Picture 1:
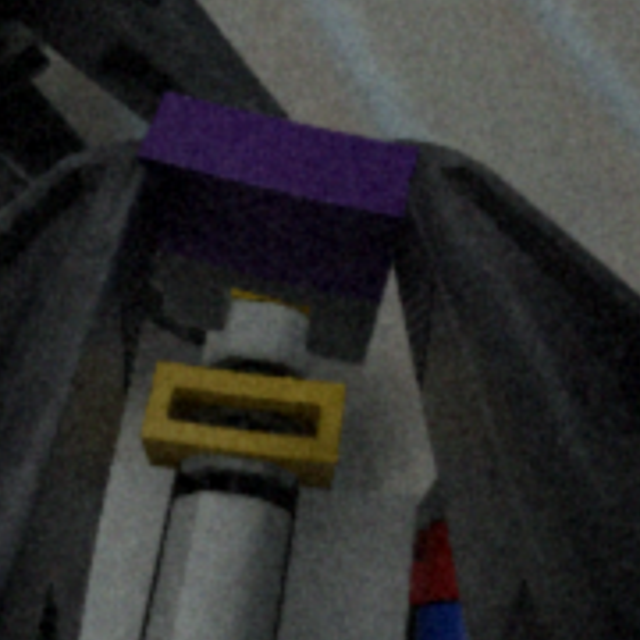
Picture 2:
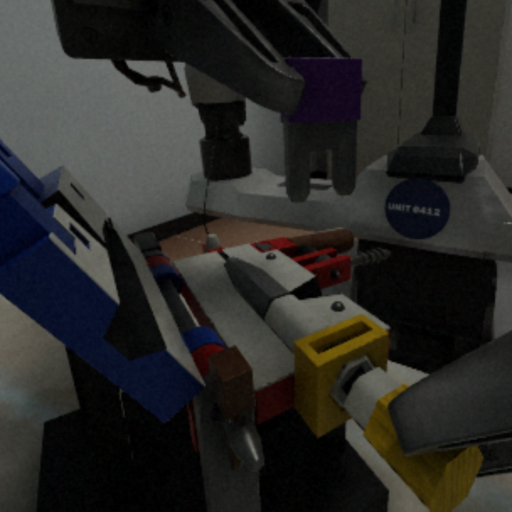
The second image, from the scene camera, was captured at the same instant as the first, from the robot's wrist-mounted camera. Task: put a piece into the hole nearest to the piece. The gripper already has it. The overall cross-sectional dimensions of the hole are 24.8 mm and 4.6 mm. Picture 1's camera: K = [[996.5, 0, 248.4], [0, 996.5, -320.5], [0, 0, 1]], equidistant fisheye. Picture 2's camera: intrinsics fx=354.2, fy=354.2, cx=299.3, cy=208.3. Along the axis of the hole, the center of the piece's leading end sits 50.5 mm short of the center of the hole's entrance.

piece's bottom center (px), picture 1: (266,338)
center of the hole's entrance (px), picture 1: (244,413)
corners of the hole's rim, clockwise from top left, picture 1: (173,386), (322,405), (317,438), (166,419)
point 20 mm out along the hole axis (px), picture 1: (244,372)
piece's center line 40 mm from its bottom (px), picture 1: (278,168)
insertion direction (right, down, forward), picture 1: [0.00, 0.88, 0.48]
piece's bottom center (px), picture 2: (321,198)
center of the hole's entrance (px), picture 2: (341,336)
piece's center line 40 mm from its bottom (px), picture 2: (320,68)
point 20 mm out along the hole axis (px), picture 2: (342,286)
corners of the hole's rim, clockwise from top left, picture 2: (307,343), (361,320), (373,329), (318,354)
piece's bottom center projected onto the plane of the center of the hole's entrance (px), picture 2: (322,330)
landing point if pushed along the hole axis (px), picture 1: (261,452)
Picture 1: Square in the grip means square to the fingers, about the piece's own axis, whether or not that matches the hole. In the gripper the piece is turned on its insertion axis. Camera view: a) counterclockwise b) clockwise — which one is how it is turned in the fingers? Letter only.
b
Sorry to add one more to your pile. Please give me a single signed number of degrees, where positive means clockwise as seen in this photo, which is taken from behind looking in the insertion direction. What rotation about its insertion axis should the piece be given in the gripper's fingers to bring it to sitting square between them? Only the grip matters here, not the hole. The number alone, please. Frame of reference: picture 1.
-15
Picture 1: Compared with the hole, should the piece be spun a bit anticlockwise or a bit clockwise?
anticlockwise
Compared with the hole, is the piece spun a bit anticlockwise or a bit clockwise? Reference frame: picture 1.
clockwise
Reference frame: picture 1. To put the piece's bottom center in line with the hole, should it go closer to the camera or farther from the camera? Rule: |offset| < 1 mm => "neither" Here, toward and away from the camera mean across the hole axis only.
farther
